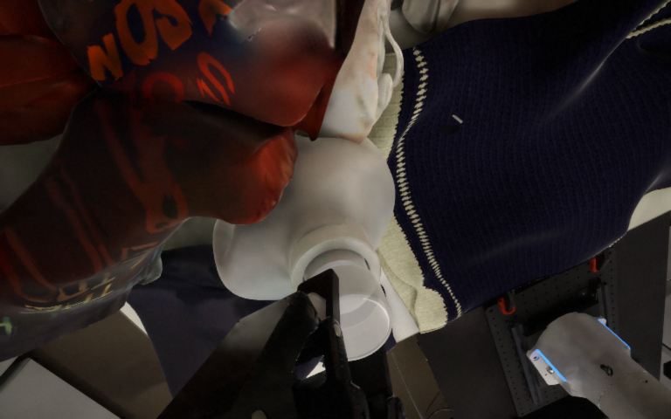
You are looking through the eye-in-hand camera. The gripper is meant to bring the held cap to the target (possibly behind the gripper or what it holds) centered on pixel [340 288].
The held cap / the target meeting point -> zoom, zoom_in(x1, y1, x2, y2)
zoom_in(240, 240, 370, 370)
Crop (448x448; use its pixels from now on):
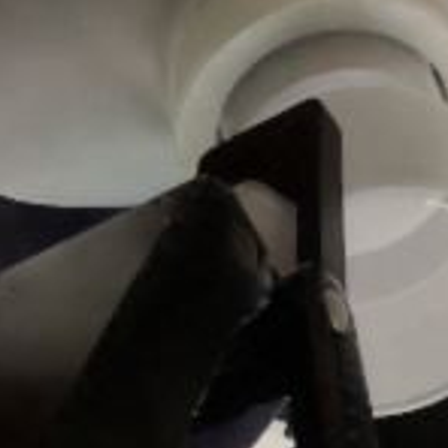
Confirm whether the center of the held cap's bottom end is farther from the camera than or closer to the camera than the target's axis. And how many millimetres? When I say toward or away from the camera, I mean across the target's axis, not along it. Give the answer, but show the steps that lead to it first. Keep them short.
Leading end at (354, 199), target at (345, 167)
Gap along the axis ≈ 8.3 mm
Pushed straight on, it lands at (345, 168)
Its miss has a component of 1.3 px farther from the camera
Scale that way ≈ 4.59 px/mm
Offset = 1.3 / 4.59 = 0.3 mm
=> farther, 0.3 mm
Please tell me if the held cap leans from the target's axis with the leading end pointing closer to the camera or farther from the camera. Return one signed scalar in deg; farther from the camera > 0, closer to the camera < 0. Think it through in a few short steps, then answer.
Leading end at (354, 199)
20 mm back along its center line: (377, 279)
If it were straight, that would be at (378, 285)
The difference has a component of 5.7 px closer to the camera
At about 4.99 px/mm, that's 5.7 / 4.99 = 1.1 mm
Its back end leans asin(1.1 / 20) = 3° that way, so its leading end points farther from the camera
=> 3
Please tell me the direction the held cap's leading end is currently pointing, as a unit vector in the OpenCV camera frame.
[-0.15, -0.35, 0.92]
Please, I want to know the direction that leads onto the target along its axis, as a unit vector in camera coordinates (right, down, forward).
[-0.16, -0.40, 0.90]
